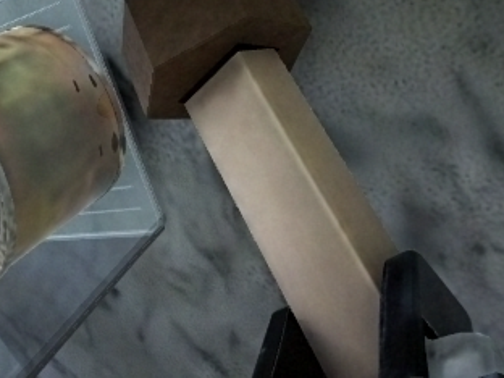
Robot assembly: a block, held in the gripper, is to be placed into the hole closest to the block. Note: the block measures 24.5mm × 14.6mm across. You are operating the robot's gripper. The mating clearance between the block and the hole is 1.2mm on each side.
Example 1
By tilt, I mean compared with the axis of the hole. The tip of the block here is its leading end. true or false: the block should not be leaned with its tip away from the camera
false
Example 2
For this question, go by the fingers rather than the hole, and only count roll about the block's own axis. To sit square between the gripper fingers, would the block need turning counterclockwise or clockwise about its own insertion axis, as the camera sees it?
Clockwise
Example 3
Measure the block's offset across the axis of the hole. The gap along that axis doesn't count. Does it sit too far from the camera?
No.
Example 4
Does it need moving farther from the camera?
Yes.
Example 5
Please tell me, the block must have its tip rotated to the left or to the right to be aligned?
To the right.
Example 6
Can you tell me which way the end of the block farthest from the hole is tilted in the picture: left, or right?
Right
